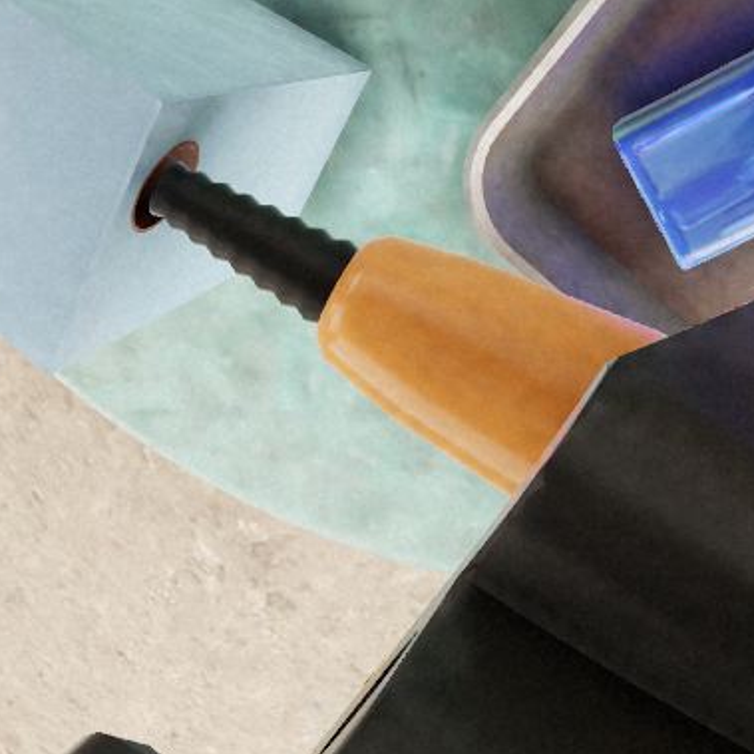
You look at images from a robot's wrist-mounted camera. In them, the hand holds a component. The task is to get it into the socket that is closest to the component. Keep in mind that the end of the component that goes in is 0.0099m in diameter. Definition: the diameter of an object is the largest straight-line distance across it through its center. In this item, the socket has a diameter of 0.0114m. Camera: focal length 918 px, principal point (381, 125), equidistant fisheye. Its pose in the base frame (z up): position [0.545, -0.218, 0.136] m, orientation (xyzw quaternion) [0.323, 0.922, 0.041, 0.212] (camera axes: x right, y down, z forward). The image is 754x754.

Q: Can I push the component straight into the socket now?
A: Not yet. Swing the component's back end 3 degrees toward the bottom of the picture, pivoting on its leading end. Move the component 3.4 mm away from the viewer. Then guide it straight in.
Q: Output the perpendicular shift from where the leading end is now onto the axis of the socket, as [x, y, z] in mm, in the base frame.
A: [1.6, 0.7, -2.9]
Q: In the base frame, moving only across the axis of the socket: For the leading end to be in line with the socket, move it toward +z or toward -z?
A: -z
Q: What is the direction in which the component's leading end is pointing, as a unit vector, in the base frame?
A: [0.44, -0.90, 0.04]
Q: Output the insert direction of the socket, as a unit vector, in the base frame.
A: [0.39, -0.92, 0.00]
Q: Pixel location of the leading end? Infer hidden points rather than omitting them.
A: (163, 186)
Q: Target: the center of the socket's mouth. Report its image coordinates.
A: (166, 187)
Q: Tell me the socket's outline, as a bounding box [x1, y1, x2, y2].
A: [134, 144, 196, 228]
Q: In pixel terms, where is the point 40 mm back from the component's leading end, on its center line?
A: (481, 364)
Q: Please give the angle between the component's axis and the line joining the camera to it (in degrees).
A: 68 degrees
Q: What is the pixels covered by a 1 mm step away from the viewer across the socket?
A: 3.2
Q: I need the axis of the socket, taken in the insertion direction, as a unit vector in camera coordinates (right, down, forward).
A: [-0.84, -0.50, 0.22]
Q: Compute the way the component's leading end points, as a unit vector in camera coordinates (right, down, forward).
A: [-0.87, -0.45, 0.20]
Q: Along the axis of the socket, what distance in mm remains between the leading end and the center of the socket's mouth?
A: 1.1 mm
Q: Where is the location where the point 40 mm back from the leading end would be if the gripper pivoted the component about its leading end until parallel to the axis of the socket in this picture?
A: (470, 383)
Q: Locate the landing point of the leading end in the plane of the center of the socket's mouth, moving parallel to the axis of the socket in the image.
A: (156, 181)
